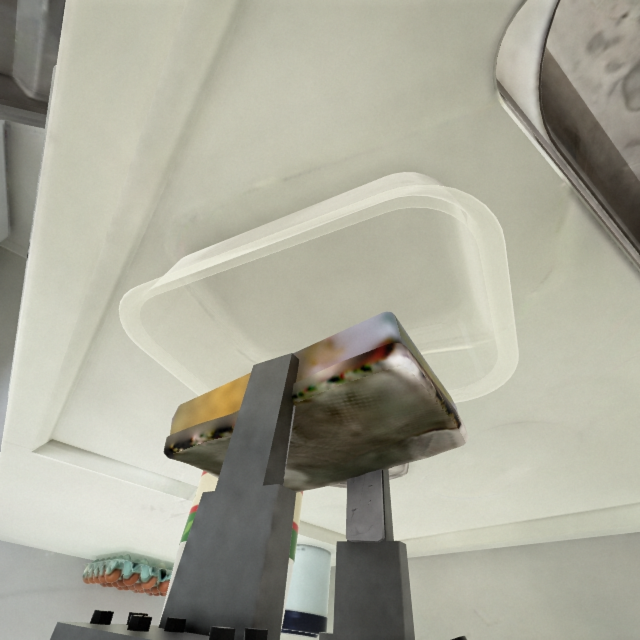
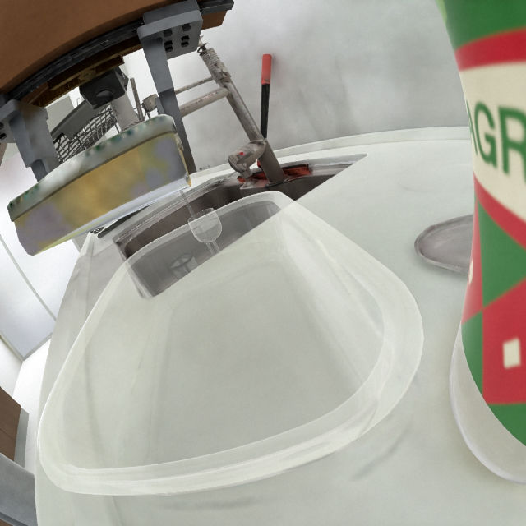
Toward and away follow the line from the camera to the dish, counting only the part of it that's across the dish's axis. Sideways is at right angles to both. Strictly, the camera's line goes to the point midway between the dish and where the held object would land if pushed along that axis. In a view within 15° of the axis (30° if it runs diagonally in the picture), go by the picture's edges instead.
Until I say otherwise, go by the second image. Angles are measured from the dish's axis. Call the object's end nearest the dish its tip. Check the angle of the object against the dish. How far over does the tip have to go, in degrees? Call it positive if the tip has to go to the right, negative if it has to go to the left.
+6°

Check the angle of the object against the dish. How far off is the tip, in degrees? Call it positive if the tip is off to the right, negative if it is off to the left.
-6°

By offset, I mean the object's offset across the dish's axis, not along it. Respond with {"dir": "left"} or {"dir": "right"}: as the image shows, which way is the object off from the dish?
{"dir": "left"}

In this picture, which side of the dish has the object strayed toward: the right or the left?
It has strayed toward the left.

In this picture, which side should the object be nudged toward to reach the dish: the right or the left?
It should be nudged toward the right.

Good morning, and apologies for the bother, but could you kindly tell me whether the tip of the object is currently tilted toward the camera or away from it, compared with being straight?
Toward

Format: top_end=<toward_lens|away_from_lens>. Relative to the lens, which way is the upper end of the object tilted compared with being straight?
top_end=away_from_lens

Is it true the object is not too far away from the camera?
No
